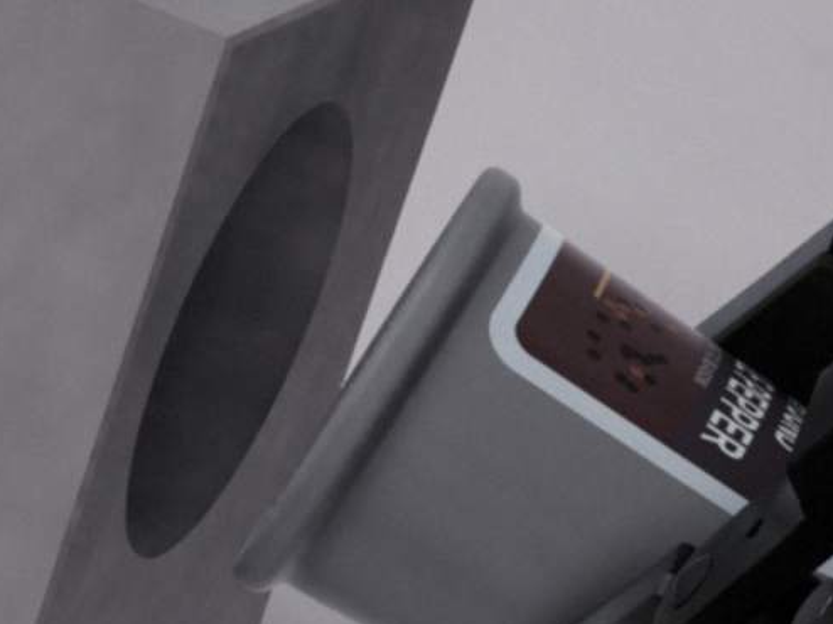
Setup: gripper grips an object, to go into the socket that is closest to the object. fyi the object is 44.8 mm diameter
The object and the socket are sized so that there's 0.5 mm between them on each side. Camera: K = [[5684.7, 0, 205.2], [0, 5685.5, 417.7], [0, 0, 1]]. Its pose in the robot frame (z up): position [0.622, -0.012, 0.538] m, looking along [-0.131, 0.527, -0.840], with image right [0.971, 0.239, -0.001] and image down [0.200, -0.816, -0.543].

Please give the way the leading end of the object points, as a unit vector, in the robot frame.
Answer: [-0.92, 0.25, 0.30]
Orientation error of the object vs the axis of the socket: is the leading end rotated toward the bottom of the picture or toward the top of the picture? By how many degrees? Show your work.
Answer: Leading end at (355, 365)
30 mm back along its center line: (629, 544)
If it were straight, that would be at (652, 493)
The difference has a component of 56.8 px toward the bottom of the picture
At about 11.0 px/mm, that's 56.8 / 11.0 = 5.2 mm
Its rear end leans asin(5.2 / 30) = 10° that way, so its leading end points toward the top of the picture
Answer: 10 degrees up
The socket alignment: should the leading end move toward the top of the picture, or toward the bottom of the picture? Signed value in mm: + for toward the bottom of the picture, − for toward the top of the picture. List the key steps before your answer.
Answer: Leading end at (355, 365), socket at (241, 331)
Gap along the axis ≈ 11.9 mm
Pushed straight in, it lands at (240, 315)
Its miss has a component of 13.8 px toward the top of the picture
Scale that way ≈ 10.83 px/mm
Offset = 13.8 / 10.83 = 1.3 mm
Answer: 1.3
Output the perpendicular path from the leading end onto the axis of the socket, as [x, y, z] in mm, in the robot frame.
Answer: [0.1, 0.3, -3.0]
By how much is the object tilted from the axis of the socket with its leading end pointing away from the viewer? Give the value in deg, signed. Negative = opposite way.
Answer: -15
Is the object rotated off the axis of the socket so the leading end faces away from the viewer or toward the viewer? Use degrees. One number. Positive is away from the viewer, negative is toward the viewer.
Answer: -15
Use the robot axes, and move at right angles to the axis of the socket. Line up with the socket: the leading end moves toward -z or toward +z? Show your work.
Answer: Move toward the bottom of the picture ≈ 1.3 mm, along [-0.20, -0.83, -0.51]
Move away from the viewer ≈ 2.8 mm, along [0.12, 0.50, -0.86]
z: 1.3 × -0.51 + 2.8 × -0.86 = -3.1 mm
Answer: -z
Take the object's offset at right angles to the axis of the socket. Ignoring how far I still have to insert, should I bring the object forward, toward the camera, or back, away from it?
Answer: I should bring it back.
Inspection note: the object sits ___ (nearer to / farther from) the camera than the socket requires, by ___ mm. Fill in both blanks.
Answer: Nearer to, 2.8 mm
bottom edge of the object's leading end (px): (221, 569)
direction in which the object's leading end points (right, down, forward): [-0.84, -0.55, 0.00]
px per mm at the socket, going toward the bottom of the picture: 10.8
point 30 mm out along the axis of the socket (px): (533, 457)
